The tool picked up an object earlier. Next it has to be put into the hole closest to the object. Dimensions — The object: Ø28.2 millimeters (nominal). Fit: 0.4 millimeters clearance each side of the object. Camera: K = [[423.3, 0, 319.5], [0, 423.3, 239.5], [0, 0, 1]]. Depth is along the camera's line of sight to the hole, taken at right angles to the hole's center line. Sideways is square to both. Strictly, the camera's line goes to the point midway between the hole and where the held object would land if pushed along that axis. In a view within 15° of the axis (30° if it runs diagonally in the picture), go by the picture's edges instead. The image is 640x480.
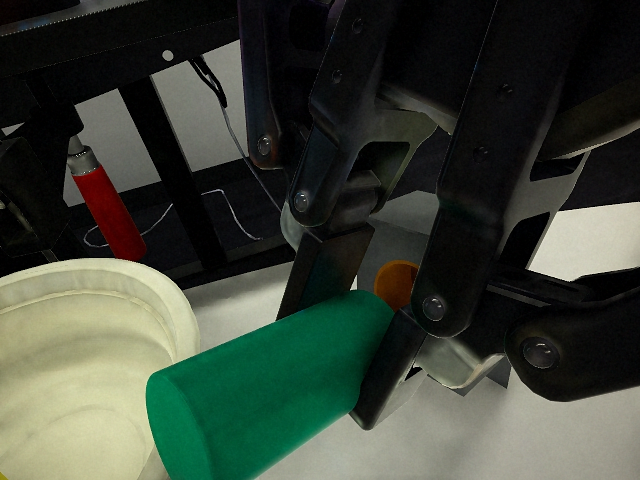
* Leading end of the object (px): [367, 335]
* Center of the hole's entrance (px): [409, 305]
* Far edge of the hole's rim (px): [386, 320]
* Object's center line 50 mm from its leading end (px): [217, 418]
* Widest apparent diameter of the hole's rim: 90 px
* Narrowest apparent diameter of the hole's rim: 61 px
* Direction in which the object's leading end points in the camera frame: [0.71, -0.20, 0.67]
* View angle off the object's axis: 47°
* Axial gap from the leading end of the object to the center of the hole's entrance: 23.9 mm
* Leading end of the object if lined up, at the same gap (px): [360, 336]
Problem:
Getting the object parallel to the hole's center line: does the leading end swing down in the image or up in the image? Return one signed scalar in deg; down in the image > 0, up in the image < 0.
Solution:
-2
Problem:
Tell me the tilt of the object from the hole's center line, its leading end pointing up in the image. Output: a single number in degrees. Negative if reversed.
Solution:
-2
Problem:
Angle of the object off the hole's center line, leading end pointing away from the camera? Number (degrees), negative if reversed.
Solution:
7
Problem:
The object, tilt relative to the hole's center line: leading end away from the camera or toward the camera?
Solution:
Away
